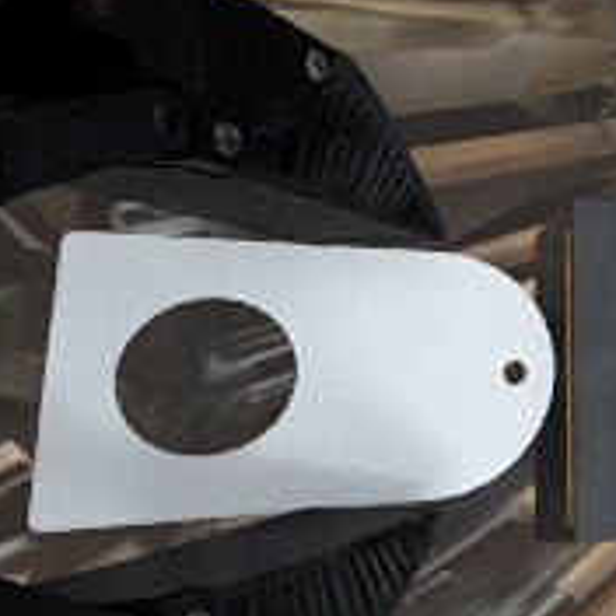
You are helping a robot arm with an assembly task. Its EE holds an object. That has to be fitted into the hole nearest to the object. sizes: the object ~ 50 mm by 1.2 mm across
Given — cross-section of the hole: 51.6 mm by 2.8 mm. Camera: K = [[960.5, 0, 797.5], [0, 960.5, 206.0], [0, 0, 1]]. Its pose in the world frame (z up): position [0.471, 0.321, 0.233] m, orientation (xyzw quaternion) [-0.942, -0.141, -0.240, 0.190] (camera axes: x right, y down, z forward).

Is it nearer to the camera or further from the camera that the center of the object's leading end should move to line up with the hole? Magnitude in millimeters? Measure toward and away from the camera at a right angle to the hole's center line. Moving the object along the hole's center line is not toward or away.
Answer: Hard to tell from this view: probably between 10.0 mm nearer and 1.0 mm further. A closer look or another angle would help.
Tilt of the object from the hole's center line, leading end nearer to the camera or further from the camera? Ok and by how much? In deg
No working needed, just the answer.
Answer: Further, 4 degrees
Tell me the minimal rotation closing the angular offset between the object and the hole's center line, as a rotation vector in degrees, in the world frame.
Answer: [1, -4, -1]
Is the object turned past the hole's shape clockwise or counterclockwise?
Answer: clockwise
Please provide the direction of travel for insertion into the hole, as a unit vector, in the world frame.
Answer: [0.96, 0.29, 0.00]
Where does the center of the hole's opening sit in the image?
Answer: (568, 370)
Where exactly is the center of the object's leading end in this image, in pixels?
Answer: (553, 372)
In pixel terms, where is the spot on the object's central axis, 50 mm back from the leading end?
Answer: (300, 375)
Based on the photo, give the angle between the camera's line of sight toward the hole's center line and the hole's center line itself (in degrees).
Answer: 73 degrees
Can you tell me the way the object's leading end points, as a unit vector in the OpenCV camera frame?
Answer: [0.82, 0.09, 0.56]
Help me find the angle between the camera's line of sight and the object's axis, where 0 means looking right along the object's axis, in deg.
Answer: 69 degrees
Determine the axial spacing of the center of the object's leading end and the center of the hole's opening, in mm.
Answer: 2.4 mm
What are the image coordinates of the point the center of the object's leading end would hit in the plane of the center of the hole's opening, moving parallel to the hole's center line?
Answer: (564, 372)
